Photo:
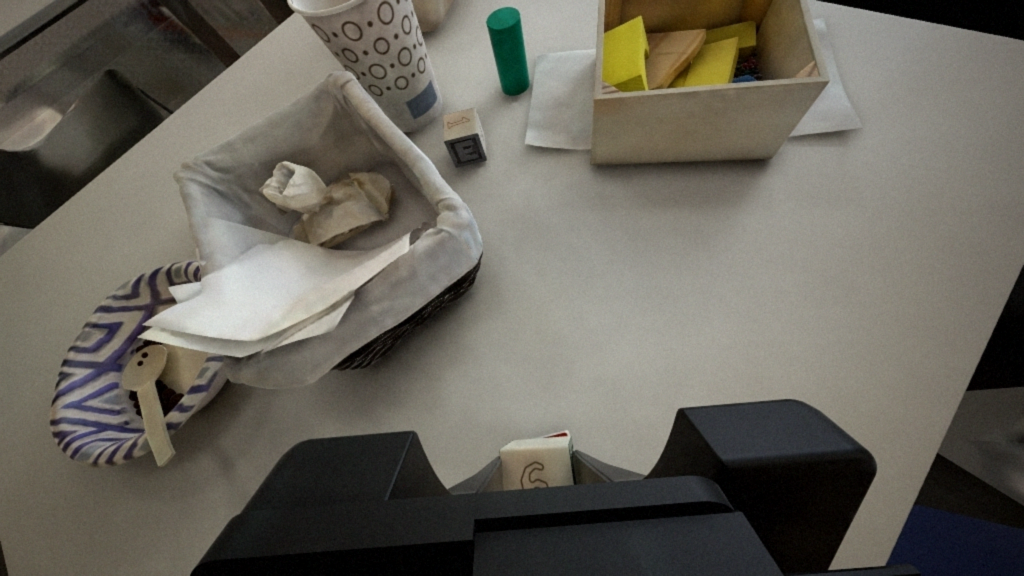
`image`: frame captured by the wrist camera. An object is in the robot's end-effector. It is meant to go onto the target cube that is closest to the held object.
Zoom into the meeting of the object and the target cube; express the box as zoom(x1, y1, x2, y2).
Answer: zoom(440, 390, 600, 550)
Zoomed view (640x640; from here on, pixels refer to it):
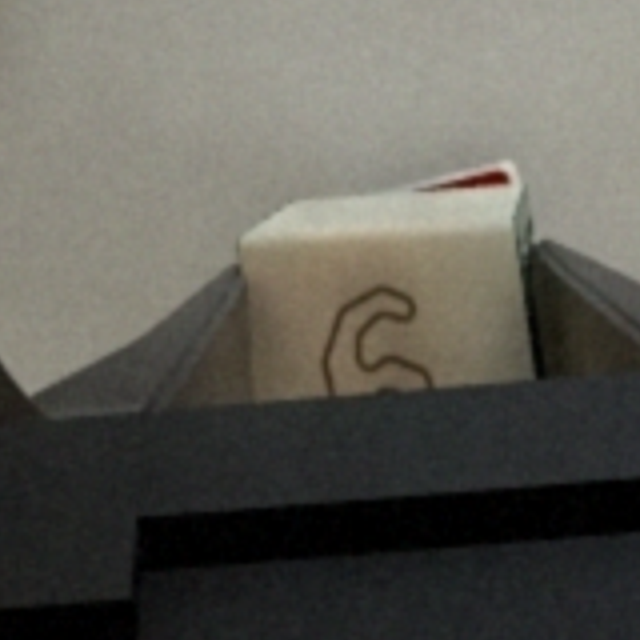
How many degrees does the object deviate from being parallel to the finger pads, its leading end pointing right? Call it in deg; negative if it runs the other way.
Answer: +10
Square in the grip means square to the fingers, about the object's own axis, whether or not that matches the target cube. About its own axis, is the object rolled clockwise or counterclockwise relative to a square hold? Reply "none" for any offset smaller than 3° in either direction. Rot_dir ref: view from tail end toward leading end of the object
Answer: none
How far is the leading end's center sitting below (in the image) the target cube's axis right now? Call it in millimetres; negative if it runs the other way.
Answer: -0.5
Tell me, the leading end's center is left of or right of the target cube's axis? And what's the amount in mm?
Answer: right, 0.1 mm
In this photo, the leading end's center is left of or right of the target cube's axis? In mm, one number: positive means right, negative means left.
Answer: +0.1
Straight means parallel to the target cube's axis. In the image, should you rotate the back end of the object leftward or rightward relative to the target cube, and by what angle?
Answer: Rightward, 2°
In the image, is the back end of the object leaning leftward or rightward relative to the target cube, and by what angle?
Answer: Leftward, 2°
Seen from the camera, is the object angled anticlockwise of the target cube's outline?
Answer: No
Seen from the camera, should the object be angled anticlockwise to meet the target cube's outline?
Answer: Yes
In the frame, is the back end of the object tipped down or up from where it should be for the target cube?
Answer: down
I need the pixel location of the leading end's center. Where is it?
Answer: [424, 320]
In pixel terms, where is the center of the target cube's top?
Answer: [428, 316]
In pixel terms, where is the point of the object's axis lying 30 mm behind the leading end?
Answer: [390, 386]
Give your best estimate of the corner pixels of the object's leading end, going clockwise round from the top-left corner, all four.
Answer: [294, 199], [527, 181], [566, 453], [317, 463]
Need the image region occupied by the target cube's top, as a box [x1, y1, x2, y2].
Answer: [292, 166, 576, 474]
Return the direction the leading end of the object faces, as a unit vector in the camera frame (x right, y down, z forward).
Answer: [0.21, 0.29, 0.93]
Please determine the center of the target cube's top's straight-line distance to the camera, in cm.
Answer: 19.5 cm
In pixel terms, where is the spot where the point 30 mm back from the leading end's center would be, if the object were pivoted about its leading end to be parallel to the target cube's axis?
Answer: [398, 363]
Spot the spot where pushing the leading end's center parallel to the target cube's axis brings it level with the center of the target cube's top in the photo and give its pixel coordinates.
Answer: [429, 311]
